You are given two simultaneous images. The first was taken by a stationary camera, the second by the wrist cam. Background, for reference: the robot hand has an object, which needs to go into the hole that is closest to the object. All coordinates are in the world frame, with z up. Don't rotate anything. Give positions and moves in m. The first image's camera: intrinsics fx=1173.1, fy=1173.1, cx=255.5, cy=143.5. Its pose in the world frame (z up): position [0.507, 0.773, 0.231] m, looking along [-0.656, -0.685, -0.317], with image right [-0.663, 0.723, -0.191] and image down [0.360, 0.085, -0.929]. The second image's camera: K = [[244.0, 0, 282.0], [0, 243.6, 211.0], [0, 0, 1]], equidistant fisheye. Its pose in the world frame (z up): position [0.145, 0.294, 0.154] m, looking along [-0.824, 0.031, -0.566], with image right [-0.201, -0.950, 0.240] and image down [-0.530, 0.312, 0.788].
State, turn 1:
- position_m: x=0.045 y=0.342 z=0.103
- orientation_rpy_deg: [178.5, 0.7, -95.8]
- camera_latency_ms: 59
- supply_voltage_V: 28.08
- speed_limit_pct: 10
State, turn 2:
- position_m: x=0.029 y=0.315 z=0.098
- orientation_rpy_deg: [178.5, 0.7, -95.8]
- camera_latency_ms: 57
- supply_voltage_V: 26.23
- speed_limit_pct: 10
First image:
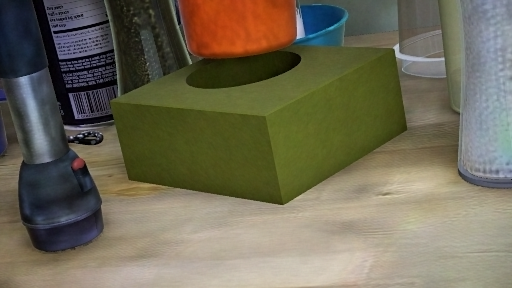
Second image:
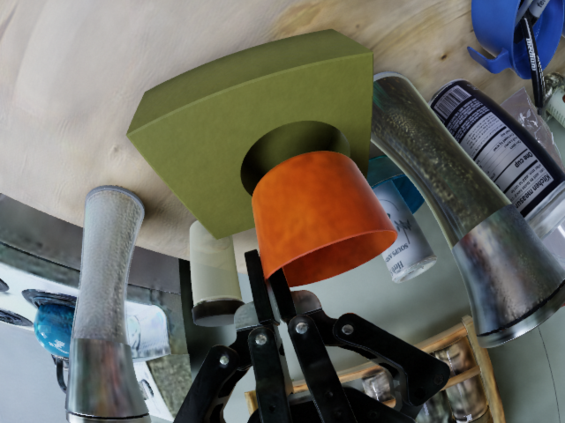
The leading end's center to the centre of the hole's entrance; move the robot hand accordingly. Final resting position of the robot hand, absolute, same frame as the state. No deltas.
x=0.033 y=0.315 z=0.087
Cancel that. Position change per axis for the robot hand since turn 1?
x=-0.016 y=-0.027 z=-0.005
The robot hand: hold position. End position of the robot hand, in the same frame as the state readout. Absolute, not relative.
x=0.029 y=0.315 z=0.098
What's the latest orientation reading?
[178.5, 0.7, -95.8]
